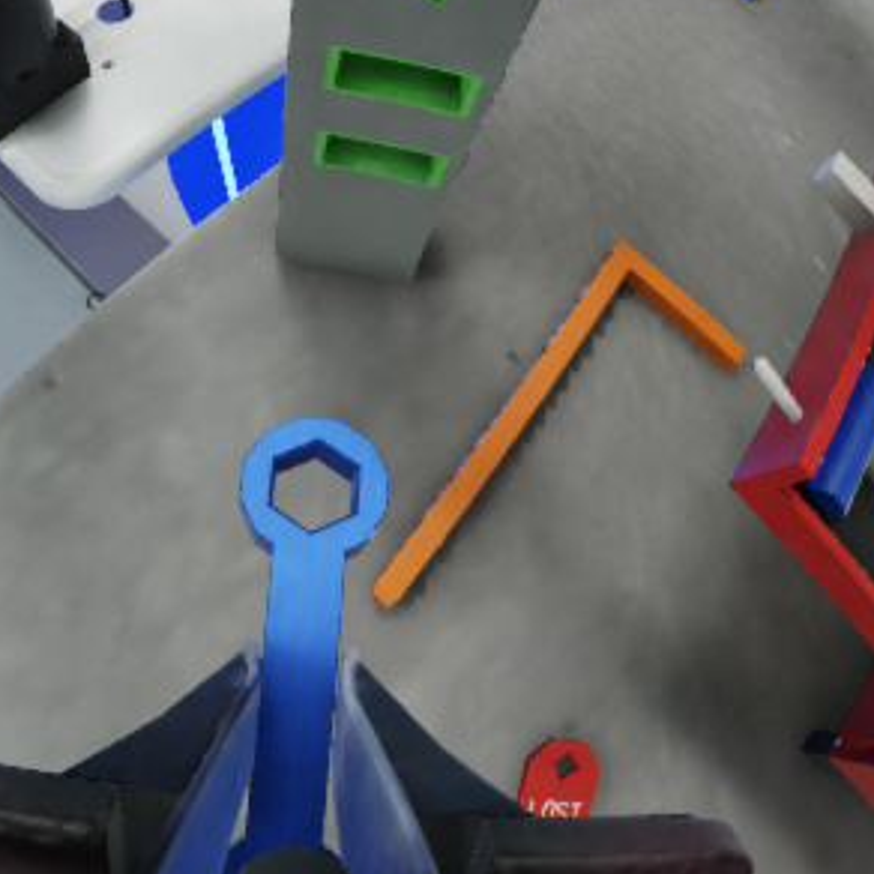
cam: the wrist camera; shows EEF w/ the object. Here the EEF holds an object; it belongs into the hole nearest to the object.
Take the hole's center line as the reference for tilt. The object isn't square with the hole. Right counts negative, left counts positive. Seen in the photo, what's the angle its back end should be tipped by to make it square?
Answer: 5°
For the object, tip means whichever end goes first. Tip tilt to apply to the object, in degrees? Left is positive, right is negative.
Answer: -5°
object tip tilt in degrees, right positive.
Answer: -5
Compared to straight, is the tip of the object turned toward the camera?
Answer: No
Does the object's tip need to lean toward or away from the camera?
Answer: It needs to lean toward the camera.
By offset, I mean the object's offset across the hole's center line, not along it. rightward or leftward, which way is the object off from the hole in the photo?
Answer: leftward
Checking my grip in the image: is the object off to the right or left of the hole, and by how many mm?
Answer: Left, 6 mm
